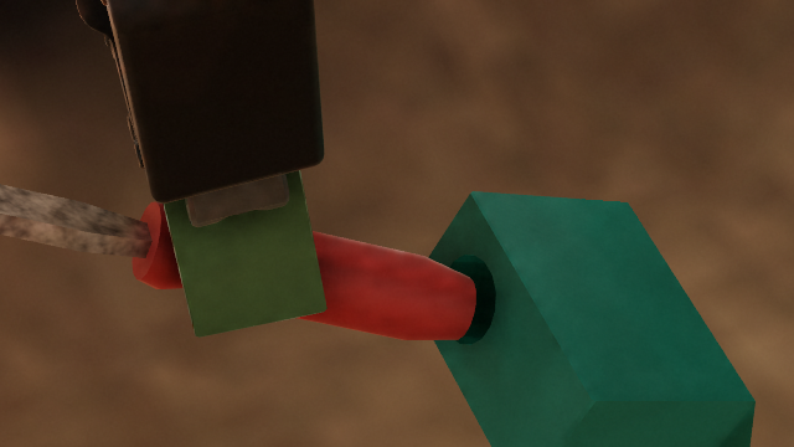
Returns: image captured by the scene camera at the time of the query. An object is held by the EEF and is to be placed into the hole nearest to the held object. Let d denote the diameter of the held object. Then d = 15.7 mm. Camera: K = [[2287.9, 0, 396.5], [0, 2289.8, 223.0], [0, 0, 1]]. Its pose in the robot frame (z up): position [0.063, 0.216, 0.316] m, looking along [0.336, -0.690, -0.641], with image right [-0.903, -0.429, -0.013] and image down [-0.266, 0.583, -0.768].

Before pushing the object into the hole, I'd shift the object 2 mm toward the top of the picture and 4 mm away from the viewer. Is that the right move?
No. Swing the object's rear end 9.1° toward the bottom of the picture and 12.4° toward the viewer, pivoting on its leading end. Then make that move, and push it straight in.

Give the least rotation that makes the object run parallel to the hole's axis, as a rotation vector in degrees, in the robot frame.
[-4, -5, 14]

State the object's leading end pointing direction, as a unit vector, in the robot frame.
[-0.73, -0.54, -0.42]

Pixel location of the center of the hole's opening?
(467, 299)

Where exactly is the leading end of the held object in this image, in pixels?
(461, 308)

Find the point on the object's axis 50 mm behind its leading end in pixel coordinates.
(210, 254)

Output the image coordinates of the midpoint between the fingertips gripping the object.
(243, 265)

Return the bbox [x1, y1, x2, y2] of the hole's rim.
[440, 255, 495, 344]

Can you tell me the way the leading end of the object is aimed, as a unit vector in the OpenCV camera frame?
[0.89, 0.20, 0.40]

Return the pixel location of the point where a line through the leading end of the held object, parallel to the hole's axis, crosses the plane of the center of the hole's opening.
(479, 308)

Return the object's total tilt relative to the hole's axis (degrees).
15.3°
